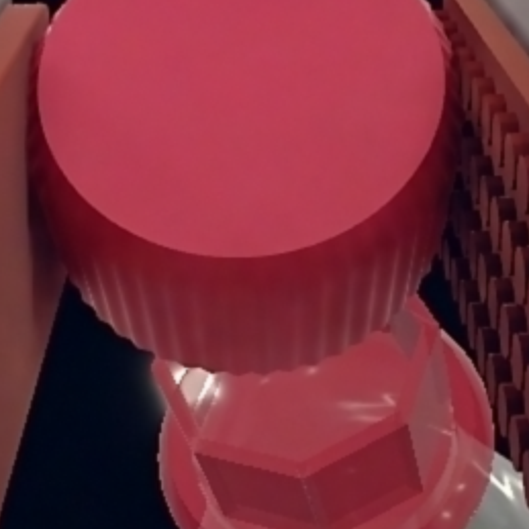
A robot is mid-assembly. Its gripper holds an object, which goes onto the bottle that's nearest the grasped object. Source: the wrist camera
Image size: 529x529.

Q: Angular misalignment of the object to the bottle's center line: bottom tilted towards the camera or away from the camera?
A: away
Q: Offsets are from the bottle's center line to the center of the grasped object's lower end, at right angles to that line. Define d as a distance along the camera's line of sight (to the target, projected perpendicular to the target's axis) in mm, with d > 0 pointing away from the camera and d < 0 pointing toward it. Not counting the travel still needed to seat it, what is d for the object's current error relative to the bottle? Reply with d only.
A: 2
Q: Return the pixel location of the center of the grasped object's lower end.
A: (247, 189)
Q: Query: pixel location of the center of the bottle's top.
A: (292, 346)
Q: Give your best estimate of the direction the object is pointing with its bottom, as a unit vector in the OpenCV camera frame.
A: [0.05, 0.45, 0.89]
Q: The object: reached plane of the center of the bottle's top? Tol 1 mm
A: no
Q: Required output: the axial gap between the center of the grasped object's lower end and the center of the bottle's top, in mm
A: 19 mm
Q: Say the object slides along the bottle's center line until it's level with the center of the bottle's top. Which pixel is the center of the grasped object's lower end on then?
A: (291, 324)
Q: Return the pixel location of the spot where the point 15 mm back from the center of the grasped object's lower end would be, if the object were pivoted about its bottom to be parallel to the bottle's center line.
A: (203, 54)
